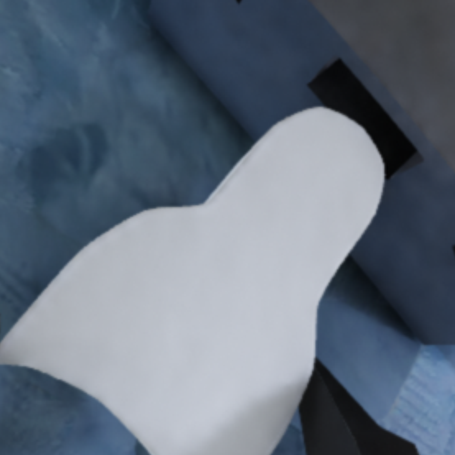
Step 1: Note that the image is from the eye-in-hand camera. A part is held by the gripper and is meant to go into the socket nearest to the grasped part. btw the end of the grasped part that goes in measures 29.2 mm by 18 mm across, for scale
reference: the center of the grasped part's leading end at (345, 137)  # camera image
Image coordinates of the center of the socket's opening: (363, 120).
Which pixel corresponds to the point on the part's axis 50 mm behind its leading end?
(209, 303)
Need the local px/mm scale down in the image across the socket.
4.3
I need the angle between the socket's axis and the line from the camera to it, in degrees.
59.2°
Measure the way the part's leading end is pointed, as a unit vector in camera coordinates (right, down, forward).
[0.63, -0.72, 0.30]
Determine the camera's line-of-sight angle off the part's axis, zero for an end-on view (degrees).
59.9°
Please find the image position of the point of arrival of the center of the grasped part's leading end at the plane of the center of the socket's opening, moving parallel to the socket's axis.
(364, 120)
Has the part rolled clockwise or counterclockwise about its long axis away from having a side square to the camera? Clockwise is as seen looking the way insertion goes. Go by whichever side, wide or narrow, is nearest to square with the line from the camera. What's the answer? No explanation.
Clockwise
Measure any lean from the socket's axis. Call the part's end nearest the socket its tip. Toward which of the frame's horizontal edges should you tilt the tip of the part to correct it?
Toward the bottom edge
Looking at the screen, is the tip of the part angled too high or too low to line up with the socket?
Too high
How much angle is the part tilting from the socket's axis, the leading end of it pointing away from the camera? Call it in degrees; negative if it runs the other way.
1.8
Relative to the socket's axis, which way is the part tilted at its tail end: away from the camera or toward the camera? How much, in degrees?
Toward, 1.8°
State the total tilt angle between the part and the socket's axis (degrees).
8.6°
